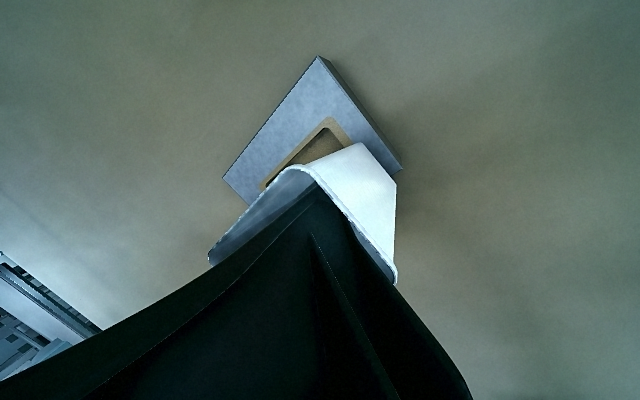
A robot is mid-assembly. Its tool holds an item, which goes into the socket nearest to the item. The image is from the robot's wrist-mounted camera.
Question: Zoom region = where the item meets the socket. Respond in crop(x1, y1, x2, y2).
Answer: crop(200, 10, 500, 310)
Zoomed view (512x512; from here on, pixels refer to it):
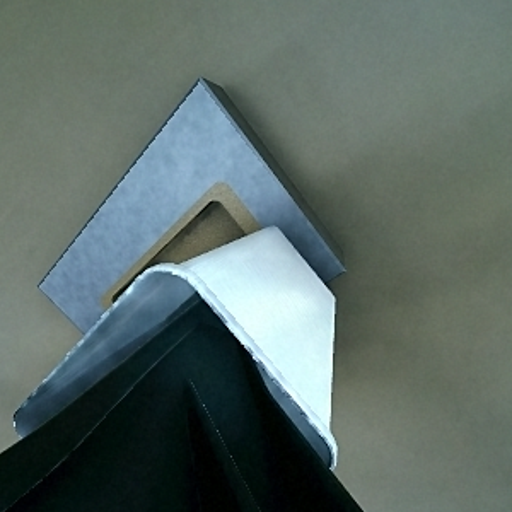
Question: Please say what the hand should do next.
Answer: Tilt the item's tail end 5 degrees right and 4 degrees down in the image, pivoting on its leading end. Roll it 3 degrees clockwise, as seen from its tail end. Move the item 28.3 mm left and 6.7 mm up in the image. Then slide it straight in.
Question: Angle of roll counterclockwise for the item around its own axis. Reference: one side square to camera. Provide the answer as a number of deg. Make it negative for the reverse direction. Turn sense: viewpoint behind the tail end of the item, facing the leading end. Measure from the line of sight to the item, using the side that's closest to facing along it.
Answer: -12
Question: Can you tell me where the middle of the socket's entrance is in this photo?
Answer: (186, 291)
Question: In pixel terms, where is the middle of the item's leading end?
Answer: (238, 313)
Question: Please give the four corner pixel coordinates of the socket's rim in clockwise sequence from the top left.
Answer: (108, 299), (215, 195), (283, 281), (165, 361)
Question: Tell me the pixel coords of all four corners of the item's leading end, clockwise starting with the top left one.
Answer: (161, 322), (274, 221), (339, 300), (212, 381)
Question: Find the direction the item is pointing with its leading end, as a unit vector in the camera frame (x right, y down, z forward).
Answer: [0.39, -0.39, 0.84]
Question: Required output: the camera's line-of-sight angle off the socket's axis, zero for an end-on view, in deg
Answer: 31 degrees
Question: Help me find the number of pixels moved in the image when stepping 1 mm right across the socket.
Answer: 1.8
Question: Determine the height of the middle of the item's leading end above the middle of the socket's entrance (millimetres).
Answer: 2.6 mm
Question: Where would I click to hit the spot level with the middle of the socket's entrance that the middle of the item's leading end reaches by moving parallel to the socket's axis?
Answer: (239, 310)
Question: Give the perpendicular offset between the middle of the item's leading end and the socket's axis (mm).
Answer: 29.1 mm
